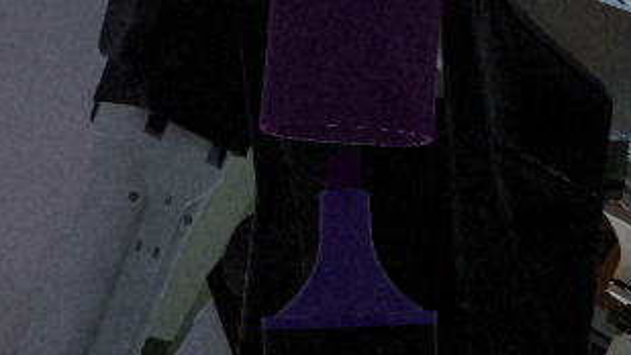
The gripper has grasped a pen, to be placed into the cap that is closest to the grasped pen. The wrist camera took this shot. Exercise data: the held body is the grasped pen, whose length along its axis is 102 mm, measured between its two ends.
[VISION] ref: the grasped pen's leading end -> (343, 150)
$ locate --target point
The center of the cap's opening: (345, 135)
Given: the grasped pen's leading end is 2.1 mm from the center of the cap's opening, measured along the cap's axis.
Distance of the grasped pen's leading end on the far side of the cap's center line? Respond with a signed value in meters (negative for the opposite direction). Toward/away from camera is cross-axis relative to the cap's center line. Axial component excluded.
0.0019

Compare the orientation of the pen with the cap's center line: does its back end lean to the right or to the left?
right

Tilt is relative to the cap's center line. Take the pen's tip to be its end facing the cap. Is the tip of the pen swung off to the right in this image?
No.

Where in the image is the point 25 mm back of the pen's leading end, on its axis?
(349, 308)

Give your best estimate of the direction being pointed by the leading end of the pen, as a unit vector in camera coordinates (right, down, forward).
[-0.04, -1.00, -0.02]

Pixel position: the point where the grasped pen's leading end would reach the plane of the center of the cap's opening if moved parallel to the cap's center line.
(344, 137)

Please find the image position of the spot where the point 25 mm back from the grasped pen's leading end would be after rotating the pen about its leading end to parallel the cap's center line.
(330, 308)
